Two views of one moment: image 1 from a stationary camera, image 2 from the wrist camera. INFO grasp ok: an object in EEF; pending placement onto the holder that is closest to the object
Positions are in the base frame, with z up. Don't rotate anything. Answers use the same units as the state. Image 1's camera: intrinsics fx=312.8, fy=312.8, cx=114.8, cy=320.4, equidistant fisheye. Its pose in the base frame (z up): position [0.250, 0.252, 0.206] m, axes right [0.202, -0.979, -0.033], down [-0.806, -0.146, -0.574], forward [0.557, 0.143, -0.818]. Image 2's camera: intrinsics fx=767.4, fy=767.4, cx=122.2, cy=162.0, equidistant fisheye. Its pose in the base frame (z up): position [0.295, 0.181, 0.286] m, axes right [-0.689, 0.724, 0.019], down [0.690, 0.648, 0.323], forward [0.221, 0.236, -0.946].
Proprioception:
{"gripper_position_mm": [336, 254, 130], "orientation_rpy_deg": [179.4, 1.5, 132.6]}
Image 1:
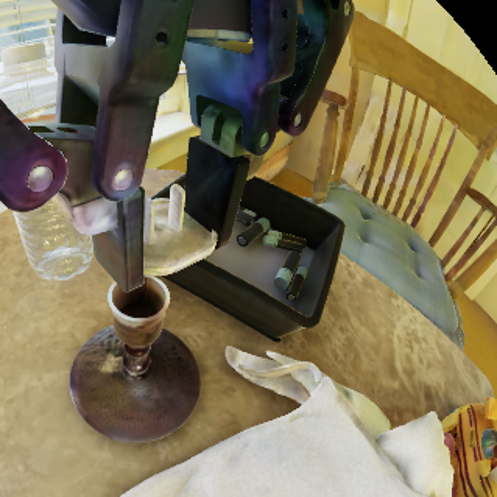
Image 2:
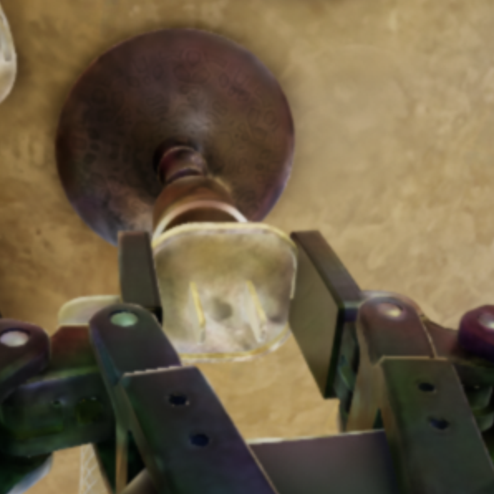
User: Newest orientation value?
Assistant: [179.4, 1.5, 132.6]

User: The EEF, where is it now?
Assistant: [336, 254, 130]
